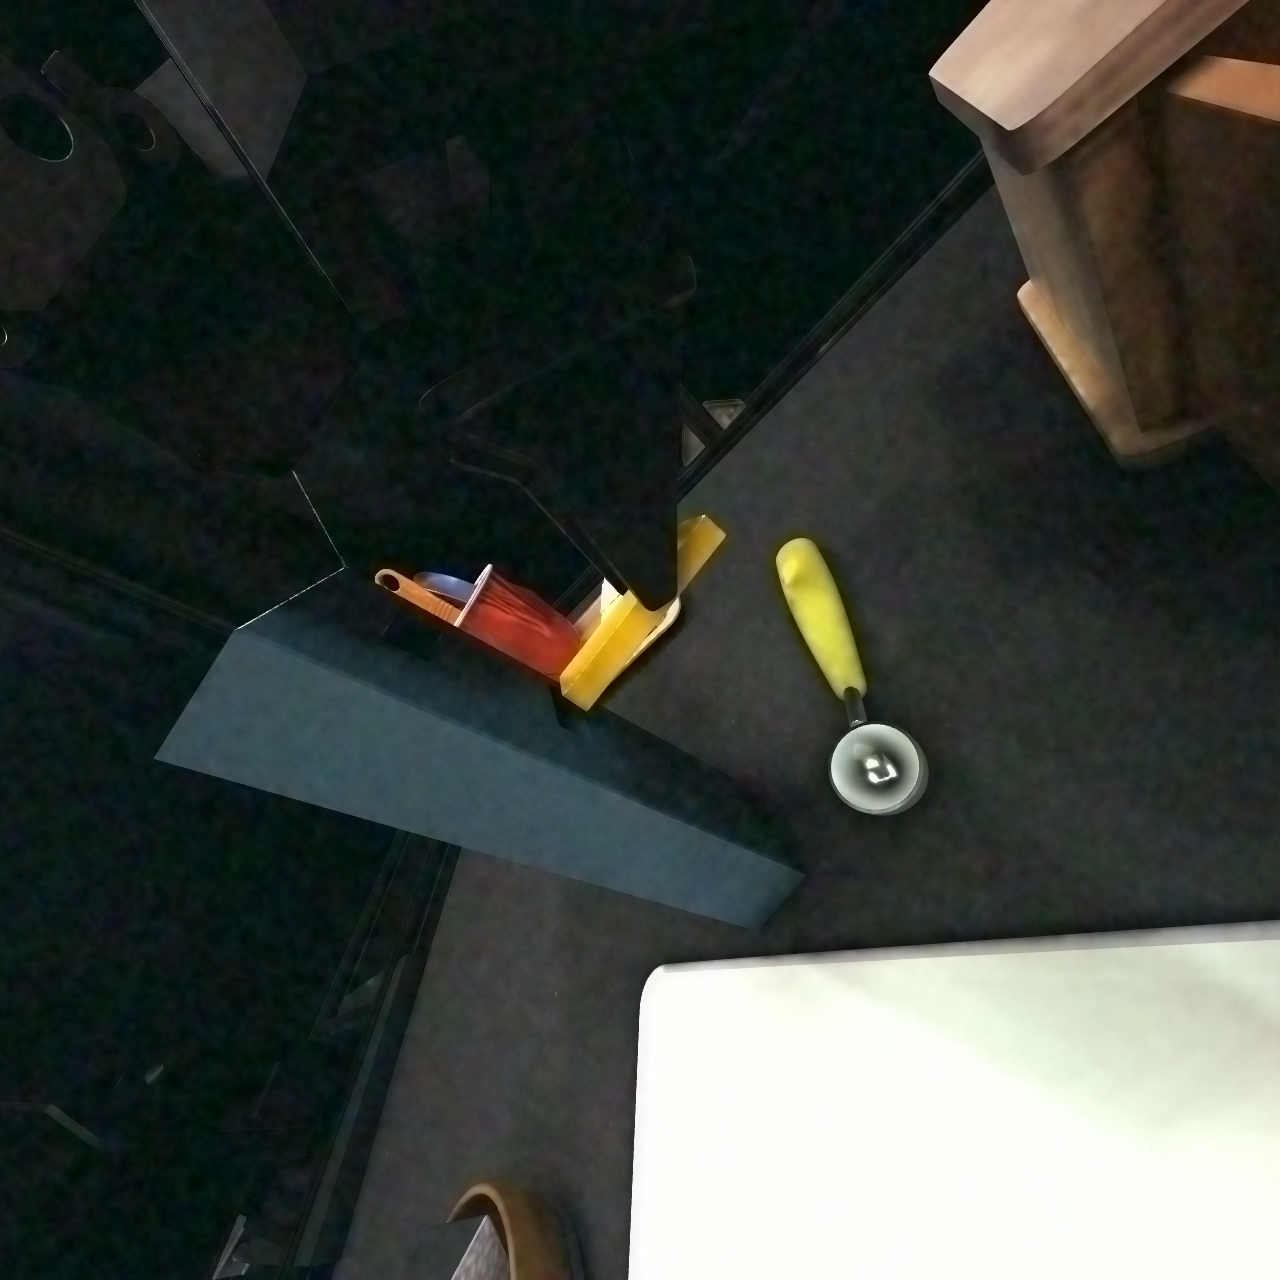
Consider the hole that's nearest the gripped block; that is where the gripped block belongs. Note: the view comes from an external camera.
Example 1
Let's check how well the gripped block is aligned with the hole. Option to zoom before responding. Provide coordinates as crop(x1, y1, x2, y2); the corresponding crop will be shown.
crop(450, 470, 780, 800)
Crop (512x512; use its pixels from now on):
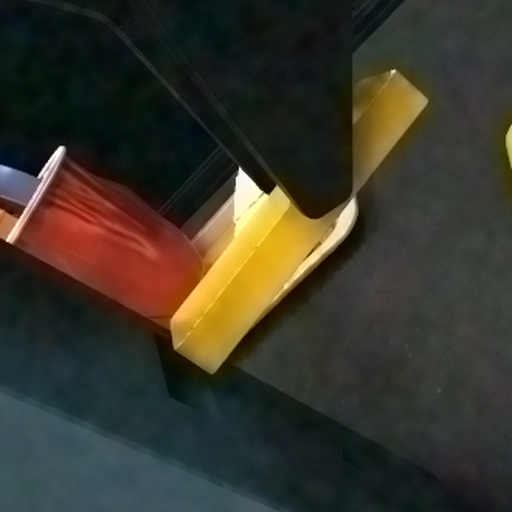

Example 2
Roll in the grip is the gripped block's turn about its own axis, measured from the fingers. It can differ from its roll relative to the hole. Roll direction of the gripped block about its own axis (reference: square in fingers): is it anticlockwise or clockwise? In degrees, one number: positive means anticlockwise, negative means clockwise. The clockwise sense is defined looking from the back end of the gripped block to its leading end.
-9

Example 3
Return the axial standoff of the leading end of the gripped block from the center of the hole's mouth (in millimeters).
1

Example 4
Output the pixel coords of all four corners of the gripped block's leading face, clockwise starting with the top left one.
[169, 320], [201, 343], [210, 378], [172, 353]

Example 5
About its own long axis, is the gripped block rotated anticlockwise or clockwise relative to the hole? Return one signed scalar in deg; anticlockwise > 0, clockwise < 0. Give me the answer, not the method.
-11

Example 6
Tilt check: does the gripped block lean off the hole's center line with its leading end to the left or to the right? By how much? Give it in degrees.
1° left

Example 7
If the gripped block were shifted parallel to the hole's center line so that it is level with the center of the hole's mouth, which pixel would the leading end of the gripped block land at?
[184, 352]

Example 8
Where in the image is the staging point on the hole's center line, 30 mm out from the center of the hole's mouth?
[270, 261]

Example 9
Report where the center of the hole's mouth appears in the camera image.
[185, 374]

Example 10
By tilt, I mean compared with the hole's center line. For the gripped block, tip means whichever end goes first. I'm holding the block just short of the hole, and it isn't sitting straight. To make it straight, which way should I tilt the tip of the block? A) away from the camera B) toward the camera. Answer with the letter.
A

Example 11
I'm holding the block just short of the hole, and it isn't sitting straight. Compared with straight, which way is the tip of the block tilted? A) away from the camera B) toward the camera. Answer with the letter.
B

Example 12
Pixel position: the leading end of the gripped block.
[188, 347]

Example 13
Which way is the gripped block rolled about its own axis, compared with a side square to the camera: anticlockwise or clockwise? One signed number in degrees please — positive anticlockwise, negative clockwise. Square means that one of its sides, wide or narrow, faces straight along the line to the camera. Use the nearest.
14

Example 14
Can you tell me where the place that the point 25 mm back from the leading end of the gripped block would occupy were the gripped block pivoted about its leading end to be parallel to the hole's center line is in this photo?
[253, 260]

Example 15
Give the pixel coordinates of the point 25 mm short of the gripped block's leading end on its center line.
[256, 261]

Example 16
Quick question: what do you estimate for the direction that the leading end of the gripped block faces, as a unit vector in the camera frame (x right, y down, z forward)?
[-0.62, 0.79, 0.01]

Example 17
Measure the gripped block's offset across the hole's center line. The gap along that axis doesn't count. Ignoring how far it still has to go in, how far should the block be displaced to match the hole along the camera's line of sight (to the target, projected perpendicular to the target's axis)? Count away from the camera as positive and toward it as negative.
-11 mm

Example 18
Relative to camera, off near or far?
Far

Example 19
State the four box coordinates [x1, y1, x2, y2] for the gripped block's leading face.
[169, 320, 210, 378]
